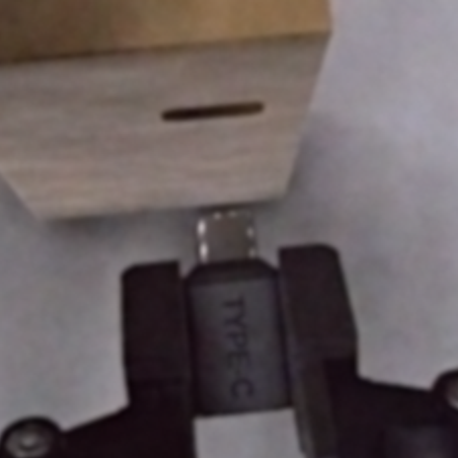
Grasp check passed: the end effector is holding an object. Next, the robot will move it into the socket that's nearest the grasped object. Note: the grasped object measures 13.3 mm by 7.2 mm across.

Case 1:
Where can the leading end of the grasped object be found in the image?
x=223, y=214

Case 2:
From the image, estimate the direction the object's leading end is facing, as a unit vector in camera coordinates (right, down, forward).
[-0.10, -0.93, 0.35]

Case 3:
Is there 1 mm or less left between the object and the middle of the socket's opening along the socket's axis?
No

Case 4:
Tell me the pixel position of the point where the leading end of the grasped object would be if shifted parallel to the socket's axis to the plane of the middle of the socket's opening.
x=213, y=108

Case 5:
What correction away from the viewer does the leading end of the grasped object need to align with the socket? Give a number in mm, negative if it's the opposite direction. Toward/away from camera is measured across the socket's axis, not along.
+2.2

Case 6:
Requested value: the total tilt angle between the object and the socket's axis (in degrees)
3°
